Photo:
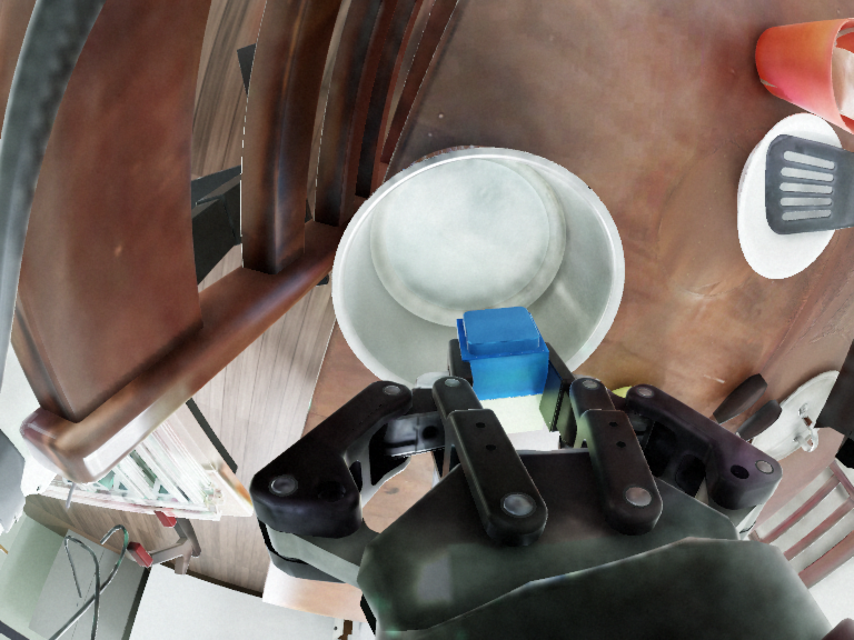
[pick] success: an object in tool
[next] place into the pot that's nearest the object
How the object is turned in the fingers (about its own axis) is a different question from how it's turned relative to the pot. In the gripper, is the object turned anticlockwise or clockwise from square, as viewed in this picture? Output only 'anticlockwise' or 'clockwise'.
anticlockwise

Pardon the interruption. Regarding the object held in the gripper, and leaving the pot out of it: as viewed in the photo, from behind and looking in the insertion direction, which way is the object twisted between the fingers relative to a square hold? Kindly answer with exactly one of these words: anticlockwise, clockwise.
anticlockwise

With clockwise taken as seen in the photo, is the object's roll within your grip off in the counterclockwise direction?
Yes

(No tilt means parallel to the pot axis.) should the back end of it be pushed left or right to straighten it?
left

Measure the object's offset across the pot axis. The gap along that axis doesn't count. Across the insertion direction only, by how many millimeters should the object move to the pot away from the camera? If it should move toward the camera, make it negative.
-6 mm

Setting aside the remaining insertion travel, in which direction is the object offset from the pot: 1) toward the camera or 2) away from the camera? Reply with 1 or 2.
2

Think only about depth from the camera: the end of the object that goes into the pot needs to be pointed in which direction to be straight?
Toward the camera

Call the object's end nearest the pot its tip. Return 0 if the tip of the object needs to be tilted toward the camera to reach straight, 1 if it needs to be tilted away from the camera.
0

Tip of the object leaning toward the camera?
No
